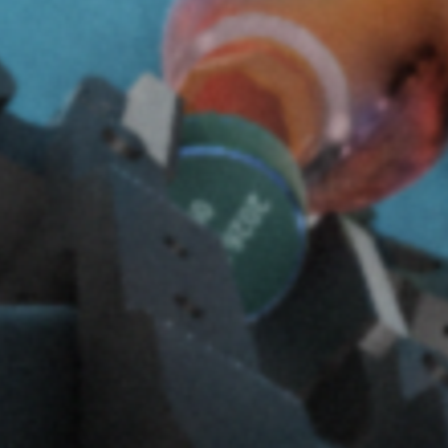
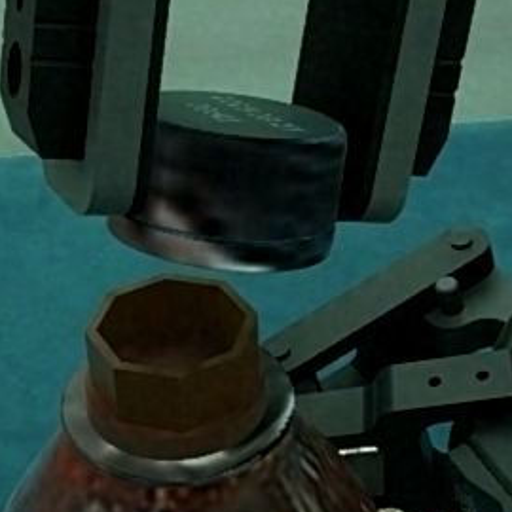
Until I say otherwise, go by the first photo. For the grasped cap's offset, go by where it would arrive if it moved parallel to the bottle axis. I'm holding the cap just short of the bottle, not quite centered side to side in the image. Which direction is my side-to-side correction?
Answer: Leftward.
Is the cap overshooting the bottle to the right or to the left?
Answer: right
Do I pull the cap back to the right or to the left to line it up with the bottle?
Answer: left
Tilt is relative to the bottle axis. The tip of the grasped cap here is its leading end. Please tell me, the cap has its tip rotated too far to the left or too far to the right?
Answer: Too far to the left.
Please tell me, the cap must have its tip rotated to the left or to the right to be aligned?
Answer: To the right.
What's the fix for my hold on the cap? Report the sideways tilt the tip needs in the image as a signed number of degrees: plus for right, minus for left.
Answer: 18.2°
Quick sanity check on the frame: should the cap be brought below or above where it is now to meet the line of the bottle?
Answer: Above
